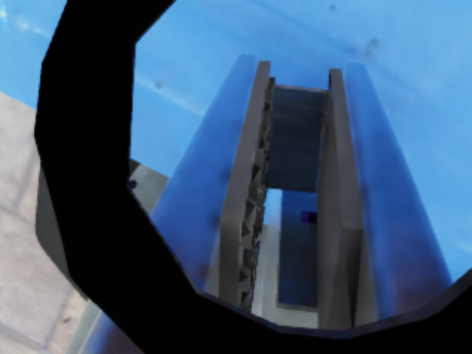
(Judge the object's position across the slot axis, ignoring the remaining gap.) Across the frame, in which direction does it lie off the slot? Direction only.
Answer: left
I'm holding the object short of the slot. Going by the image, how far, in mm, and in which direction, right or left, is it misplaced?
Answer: 9.7 mm, left
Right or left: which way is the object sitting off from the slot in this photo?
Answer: left
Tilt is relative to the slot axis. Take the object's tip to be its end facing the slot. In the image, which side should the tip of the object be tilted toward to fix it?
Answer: Left
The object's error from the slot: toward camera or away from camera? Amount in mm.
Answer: Away from camera, 3.3 mm.
